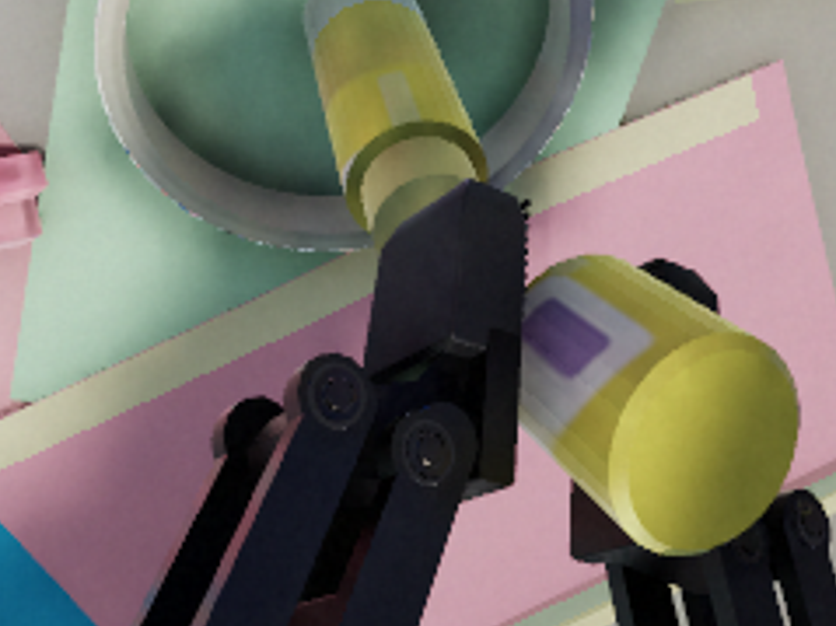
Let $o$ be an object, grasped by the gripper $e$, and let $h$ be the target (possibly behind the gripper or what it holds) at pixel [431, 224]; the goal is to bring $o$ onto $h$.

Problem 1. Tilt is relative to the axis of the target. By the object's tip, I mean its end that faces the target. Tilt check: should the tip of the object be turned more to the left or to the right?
right
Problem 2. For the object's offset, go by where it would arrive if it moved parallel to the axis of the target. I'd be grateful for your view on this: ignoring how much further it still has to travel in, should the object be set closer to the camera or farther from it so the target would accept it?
farther
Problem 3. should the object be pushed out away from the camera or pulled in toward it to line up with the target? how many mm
pushed out away from the camera, 4.6 mm
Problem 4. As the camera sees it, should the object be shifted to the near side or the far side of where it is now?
the far side
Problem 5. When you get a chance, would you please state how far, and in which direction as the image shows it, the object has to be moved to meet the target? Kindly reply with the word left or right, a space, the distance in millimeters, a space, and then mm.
left 11.1 mm
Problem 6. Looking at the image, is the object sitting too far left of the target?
No
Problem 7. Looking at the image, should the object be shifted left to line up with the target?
Yes
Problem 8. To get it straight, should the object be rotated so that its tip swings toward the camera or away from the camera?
Toward the camera
